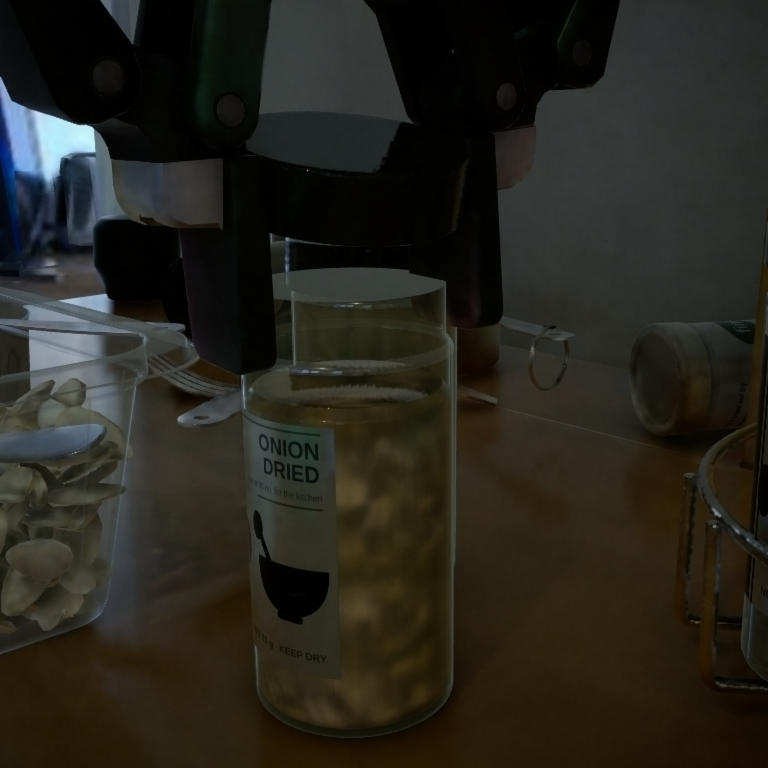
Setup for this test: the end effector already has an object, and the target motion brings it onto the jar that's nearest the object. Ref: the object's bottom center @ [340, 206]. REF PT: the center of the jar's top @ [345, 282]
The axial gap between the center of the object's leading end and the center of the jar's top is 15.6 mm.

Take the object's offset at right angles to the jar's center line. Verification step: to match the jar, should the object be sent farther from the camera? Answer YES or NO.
YES
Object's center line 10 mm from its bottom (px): [345, 153]
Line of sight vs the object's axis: 73°
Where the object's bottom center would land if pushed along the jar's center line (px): [342, 291]
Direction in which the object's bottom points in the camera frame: [-0.10, 0.90, 0.43]
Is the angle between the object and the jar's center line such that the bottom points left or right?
Left
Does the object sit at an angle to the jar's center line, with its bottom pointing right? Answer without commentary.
No
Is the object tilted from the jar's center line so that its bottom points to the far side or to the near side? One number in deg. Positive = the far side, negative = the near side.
12
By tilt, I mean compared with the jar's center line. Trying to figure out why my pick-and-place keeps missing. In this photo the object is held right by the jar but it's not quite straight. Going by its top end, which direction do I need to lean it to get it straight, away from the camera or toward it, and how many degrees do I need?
Away from the camera, 12°
